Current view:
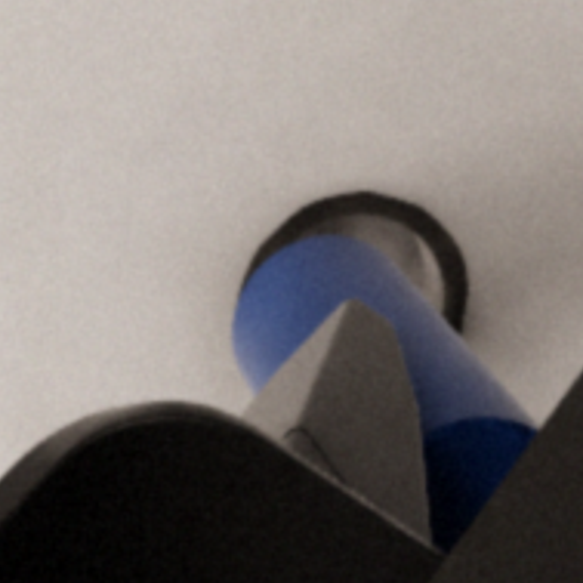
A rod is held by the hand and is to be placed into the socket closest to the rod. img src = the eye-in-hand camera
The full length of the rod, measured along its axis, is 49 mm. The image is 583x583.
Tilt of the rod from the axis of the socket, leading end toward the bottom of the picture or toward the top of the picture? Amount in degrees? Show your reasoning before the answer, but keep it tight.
Leading end at (323, 325)
30 mm back along its center line: (408, 441)
If it were straight, that would be at (409, 441)
The difference has a component of 0.8 px toward the top of the picture
At about 12.82 px/mm, that's 0.8 / 12.82 = 0.1 mm
Its rear end leans asin(0.1 / 30) = 0° that way
Answer: 0°
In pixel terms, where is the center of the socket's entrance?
(352, 308)
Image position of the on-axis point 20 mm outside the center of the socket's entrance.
(408, 378)
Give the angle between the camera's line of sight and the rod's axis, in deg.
21
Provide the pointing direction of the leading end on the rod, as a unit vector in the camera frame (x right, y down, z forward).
[-0.31, -0.09, 0.95]
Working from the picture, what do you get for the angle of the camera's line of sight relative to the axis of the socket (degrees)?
21
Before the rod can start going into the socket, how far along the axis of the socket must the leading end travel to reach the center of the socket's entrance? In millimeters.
6.7 mm
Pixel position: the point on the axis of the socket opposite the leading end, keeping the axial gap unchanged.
(370, 330)
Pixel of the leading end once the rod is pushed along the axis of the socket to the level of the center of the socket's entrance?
(306, 302)
